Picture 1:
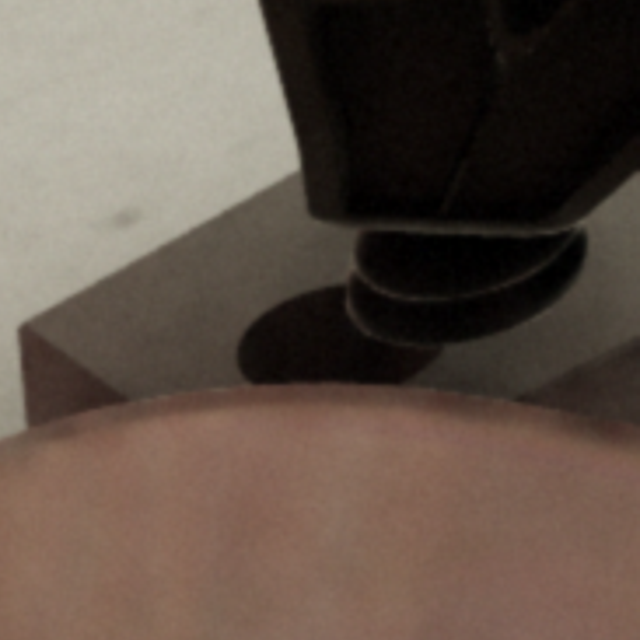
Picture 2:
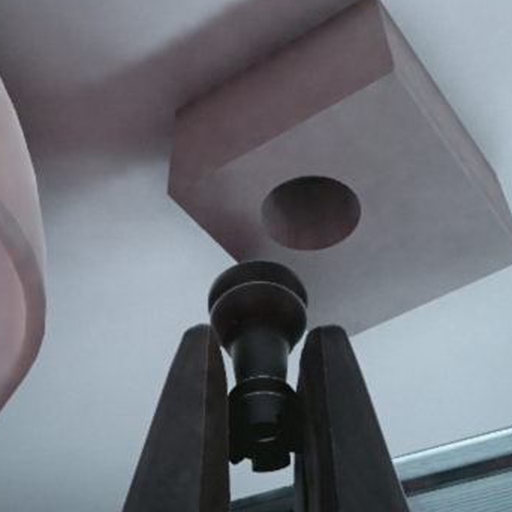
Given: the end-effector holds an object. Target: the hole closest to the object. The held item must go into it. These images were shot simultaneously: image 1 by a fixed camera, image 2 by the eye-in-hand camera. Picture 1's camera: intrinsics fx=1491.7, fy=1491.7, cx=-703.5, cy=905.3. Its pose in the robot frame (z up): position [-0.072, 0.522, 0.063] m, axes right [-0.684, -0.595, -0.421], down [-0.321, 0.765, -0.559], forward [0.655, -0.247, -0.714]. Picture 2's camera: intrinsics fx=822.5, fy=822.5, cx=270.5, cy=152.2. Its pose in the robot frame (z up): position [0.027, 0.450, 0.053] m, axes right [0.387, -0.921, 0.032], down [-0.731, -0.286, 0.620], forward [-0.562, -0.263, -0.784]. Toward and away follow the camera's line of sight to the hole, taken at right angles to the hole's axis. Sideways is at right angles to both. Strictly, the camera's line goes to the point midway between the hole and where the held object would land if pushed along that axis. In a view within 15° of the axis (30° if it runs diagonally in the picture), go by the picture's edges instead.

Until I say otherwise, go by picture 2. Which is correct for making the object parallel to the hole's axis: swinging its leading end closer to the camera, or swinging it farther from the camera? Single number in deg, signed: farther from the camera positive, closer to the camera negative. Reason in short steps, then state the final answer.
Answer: Leading end at (257, 295)
20 mm back along its center line: (263, 426)
If it were straight, that would be at (261, 434)
The difference has a component of 7.8 px closer to the camera
At about 5.33 px/mm, that's 7.8 / 5.33 = 1.5 mm
Its rear end leans asin(1.5 / 20) = 4° that way, so its leading end points farther from the camera
Answer: -4
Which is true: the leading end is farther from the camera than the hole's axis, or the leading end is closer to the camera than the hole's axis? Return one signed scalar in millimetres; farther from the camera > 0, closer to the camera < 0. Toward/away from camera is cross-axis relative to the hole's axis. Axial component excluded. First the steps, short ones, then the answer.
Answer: Picture 2: leading end at (257, 295), hole at (310, 214)
Picture 1: leading end at (461, 286), hole at (340, 340)
Let g be the gap along the axis, d the offset away from picture 2's camera, and s the offset to the right in picture 2
s ≈ -7.5 mm
In picture 2 it looks 9.6 mm out along the axis: 0.68 g + 0.73 d + 0.04 s = 9.6
In picture 1 it looks 6.5 mm across the axis (right is positive): 0.99 d - 0.15 s = 6.5
Solving: g = 8.7 mm, d = 5.4 mm
Answer: 5.4
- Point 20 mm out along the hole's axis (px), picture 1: (363, 90)
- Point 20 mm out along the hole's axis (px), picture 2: (322, 335)
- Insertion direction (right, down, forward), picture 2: [-0.03, -0.62, 0.78]
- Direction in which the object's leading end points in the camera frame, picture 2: [-0.04, -0.56, 0.83]
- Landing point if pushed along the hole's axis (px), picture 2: (256, 247)
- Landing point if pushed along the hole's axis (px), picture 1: (444, 389)
